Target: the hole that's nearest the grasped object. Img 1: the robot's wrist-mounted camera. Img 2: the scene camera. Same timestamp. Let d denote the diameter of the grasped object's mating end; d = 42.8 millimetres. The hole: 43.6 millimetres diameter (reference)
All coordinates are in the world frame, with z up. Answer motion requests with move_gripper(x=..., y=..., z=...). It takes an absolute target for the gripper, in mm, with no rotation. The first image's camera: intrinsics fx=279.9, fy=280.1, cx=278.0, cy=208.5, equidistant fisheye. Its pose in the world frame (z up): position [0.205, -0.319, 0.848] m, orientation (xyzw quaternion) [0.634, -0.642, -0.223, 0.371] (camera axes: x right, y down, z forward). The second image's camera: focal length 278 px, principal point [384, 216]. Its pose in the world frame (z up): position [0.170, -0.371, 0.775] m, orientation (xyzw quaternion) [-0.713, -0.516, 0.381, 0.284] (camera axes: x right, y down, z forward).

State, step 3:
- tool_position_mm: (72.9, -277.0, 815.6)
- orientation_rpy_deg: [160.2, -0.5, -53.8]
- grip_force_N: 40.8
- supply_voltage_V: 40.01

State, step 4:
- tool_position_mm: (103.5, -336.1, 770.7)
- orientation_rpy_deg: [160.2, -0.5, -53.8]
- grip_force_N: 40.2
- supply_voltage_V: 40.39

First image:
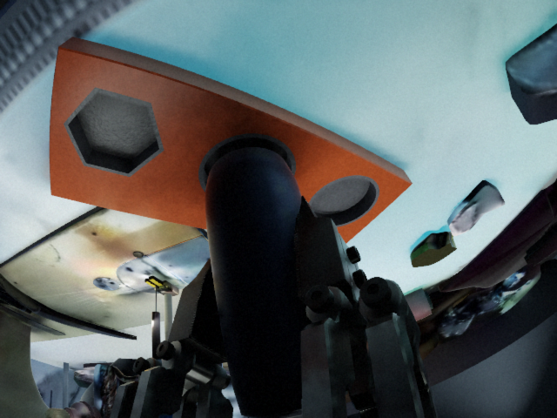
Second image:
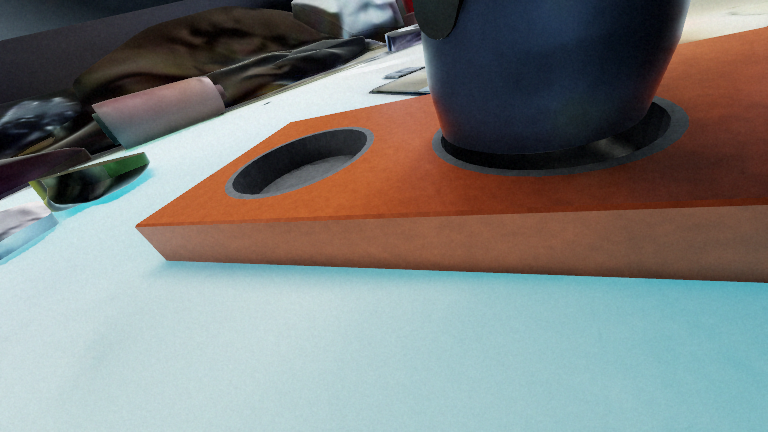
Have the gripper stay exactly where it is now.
move_gripper(x=103.5, y=-336.1, z=770.7)

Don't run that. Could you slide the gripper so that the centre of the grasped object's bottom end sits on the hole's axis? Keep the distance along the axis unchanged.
move_gripper(x=105.8, y=-335.7, z=770.7)

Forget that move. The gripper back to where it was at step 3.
move_gripper(x=72.9, y=-277.0, z=815.6)

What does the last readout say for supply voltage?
40.39 V
